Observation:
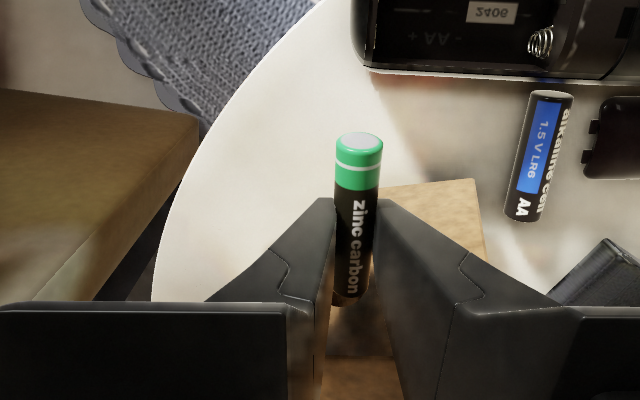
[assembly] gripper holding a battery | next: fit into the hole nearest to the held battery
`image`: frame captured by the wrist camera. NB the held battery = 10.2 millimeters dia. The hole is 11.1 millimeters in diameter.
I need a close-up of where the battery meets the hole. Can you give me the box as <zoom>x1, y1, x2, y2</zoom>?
<zoom>240, 160, 420, 340</zoom>
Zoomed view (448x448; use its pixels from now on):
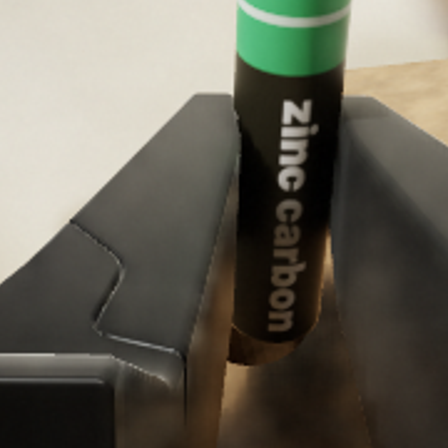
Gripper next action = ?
Tilt the battery's back end 13 deg left and 9 deg to the far side, pivoting on its leading end. Shift the battery 1.7 mm left and 2.3 mm to the far side. Then push it straight in.
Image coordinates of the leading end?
(271, 319)
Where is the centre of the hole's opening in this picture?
(259, 331)
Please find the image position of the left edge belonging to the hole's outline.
(211, 344)
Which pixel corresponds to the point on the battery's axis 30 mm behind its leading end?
(288, 88)
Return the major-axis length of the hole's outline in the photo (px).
99 px
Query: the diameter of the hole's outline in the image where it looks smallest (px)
62 px
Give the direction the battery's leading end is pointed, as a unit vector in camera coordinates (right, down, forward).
[-0.02, 0.83, 0.55]
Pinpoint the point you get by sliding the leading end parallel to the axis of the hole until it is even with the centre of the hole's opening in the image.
(276, 340)
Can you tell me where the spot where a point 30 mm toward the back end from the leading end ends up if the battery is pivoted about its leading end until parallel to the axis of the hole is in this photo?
(209, 77)
